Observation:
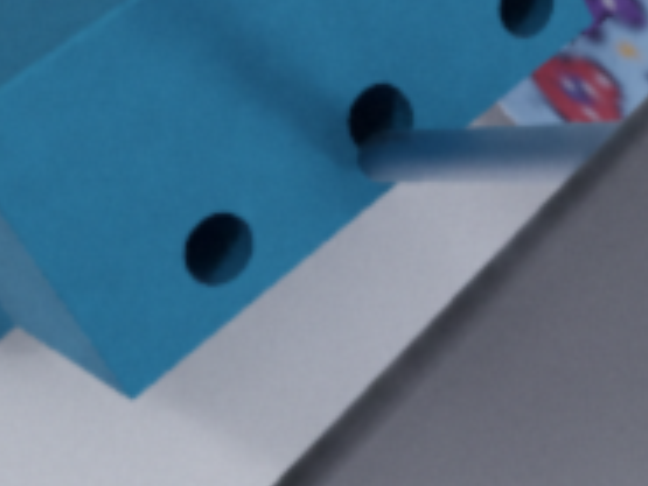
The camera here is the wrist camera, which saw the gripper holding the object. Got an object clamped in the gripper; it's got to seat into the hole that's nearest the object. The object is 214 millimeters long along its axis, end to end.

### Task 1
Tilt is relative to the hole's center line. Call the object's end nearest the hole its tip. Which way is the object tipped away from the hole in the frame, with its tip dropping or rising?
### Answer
dropping
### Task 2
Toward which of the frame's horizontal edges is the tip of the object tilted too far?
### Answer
Toward the bottom edge
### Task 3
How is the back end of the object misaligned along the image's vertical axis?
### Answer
Tilted up
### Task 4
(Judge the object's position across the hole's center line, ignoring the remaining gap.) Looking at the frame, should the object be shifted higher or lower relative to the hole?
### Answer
Higher
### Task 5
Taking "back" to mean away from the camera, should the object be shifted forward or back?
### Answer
back
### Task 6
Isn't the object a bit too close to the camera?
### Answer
Yes
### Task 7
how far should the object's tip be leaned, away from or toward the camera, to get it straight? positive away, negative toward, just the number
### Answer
-19°
